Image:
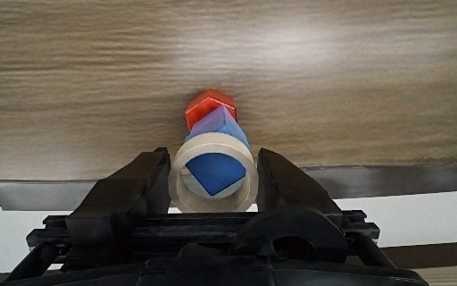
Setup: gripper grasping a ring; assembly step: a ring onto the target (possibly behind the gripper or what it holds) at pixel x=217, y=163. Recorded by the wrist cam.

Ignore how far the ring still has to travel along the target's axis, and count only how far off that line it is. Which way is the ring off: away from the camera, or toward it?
away
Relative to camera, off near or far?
Far
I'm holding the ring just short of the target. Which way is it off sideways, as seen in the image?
Left.
